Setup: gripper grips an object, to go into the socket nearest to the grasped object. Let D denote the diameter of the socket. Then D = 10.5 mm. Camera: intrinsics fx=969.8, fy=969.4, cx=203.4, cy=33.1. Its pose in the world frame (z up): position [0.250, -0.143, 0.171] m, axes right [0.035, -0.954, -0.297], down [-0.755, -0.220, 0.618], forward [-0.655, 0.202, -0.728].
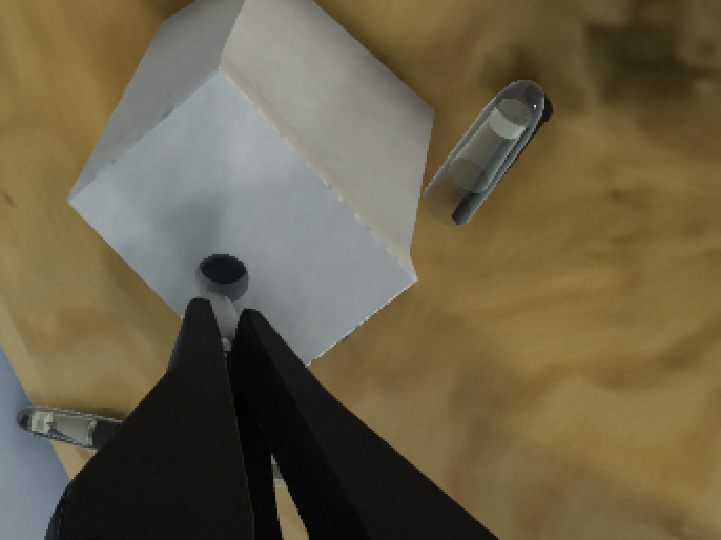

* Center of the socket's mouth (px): (221, 279)
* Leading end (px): (211, 314)
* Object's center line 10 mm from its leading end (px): (219, 335)
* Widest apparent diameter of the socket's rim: 55 px
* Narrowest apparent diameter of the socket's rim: 50 px
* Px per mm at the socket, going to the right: 5.2
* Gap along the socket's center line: 5 mm
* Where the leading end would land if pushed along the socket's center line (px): (213, 301)
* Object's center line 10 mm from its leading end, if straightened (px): (208, 341)
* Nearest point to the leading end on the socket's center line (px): (220, 292)
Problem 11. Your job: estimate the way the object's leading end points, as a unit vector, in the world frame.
[-0.59, 0.35, -0.73]
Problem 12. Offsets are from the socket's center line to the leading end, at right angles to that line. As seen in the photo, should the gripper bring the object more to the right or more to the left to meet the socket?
It should bring it more to the right.
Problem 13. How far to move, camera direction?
5 mm toward the camera.
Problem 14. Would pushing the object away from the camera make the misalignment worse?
Yes
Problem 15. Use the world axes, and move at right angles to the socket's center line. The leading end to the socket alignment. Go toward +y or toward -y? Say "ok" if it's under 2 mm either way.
ok
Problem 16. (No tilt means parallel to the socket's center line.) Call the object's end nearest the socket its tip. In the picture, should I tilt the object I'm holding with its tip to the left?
No
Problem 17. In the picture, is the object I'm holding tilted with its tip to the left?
Yes
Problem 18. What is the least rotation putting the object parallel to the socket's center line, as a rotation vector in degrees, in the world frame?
[-10, -9, 4]
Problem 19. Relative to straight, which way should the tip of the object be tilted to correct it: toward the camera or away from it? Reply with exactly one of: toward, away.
toward
